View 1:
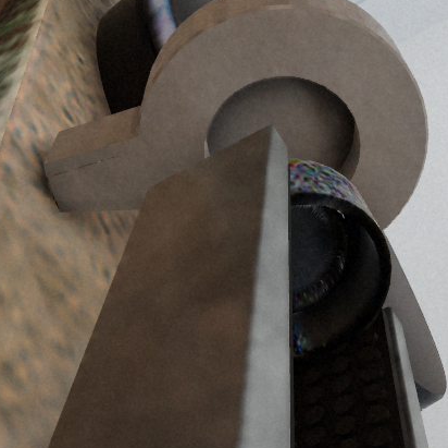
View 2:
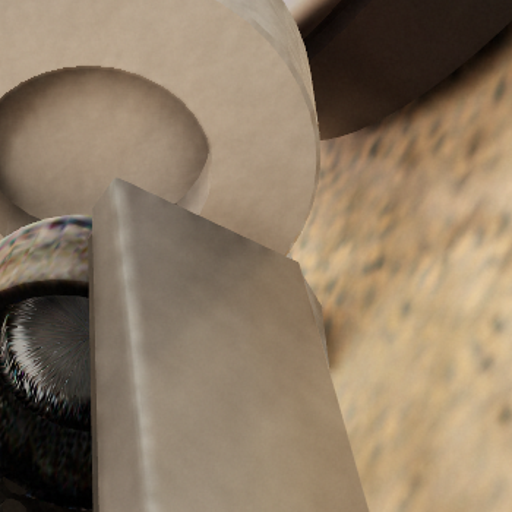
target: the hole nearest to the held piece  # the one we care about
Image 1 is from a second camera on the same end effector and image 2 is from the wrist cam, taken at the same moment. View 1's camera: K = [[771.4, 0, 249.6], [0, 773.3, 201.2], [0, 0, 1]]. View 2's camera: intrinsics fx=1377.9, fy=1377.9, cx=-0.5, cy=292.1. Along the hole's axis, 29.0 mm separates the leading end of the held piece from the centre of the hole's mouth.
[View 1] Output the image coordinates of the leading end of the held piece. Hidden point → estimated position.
(282, 239)
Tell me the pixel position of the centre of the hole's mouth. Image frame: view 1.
(282, 151)
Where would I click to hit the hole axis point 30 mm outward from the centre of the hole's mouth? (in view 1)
(292, 233)
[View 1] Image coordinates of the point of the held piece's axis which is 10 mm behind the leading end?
(293, 270)
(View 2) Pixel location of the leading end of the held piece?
(96, 323)
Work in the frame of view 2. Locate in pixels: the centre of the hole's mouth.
(89, 172)
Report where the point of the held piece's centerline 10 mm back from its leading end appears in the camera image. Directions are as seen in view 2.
(80, 379)
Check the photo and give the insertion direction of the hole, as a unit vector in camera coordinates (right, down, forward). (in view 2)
[0.10, -0.62, 0.78]
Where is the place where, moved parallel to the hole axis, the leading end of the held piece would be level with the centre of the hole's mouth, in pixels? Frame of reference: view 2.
(107, 176)
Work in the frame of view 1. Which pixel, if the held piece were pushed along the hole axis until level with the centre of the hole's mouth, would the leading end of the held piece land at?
(274, 159)
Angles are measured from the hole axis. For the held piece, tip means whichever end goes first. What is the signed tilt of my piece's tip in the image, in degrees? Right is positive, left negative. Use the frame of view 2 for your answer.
7°
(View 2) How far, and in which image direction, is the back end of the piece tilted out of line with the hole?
7° to the left
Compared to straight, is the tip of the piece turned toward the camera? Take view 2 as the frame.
No
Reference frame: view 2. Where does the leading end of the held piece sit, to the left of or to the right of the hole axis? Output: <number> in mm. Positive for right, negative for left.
+2.3
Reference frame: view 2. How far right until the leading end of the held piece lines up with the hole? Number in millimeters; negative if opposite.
-2.3
